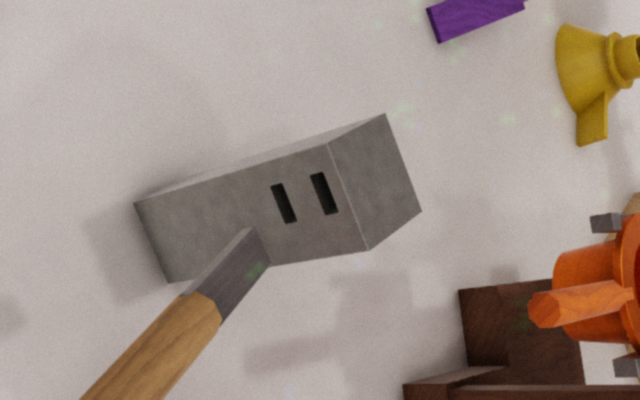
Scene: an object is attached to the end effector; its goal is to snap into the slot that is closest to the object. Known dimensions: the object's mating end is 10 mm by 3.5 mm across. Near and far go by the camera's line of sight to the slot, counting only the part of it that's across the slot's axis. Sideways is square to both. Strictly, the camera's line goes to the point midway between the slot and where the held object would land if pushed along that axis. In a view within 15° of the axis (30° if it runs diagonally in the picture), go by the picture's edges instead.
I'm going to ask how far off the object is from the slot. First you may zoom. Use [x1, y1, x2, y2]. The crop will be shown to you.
[110, 110, 400, 400]
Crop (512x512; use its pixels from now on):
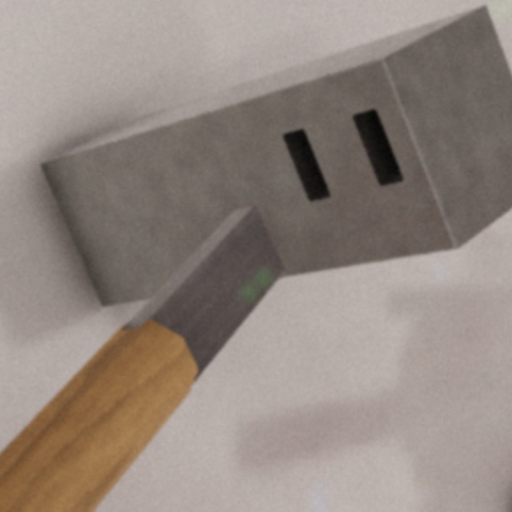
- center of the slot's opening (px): (378, 148)
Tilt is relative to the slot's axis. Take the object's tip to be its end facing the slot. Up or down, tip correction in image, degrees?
Down 11°
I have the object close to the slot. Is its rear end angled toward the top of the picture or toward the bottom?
Bottom
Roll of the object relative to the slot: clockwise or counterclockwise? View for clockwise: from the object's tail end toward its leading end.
clockwise
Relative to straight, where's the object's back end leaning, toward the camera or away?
It's leaning toward the camera.
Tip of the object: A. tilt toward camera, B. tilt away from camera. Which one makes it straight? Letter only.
A
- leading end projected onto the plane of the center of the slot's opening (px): (387, 161)
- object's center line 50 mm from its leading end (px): (48, 481)
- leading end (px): (260, 240)
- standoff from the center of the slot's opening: 2.85 cm
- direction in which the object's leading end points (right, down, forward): [0.35, -0.42, 0.84]
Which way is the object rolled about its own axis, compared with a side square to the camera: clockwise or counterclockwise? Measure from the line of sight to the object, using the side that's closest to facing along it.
clockwise
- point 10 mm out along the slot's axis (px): (336, 173)
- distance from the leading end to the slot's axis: 0.24 cm
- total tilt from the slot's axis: 16°
